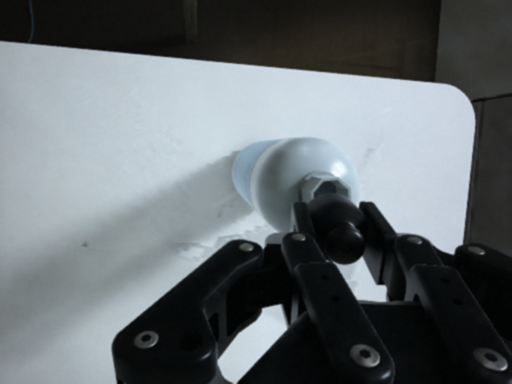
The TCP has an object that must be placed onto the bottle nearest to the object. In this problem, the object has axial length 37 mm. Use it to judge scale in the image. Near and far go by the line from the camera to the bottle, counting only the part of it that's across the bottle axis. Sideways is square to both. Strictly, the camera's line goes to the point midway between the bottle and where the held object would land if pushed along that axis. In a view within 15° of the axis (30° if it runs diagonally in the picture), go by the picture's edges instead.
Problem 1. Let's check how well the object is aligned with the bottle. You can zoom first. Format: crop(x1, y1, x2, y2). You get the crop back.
crop(240, 140, 390, 290)
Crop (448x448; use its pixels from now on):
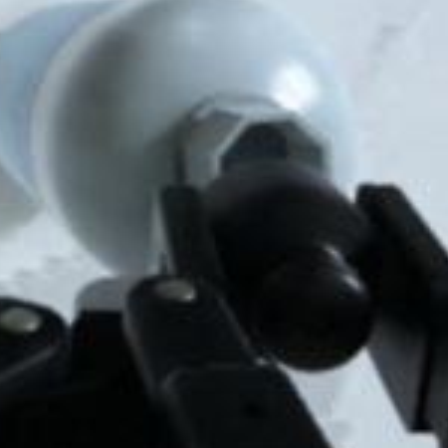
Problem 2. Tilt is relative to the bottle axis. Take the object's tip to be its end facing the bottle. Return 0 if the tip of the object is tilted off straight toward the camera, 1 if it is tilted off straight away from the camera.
1
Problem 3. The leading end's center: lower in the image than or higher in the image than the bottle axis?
Lower
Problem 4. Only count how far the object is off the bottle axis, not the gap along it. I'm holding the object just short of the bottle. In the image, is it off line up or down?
down
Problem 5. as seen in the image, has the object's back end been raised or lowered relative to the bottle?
it's been lowered.
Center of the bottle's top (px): (272, 174)
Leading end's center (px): (267, 237)
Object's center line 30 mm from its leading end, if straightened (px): (347, 281)
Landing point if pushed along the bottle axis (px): (252, 229)
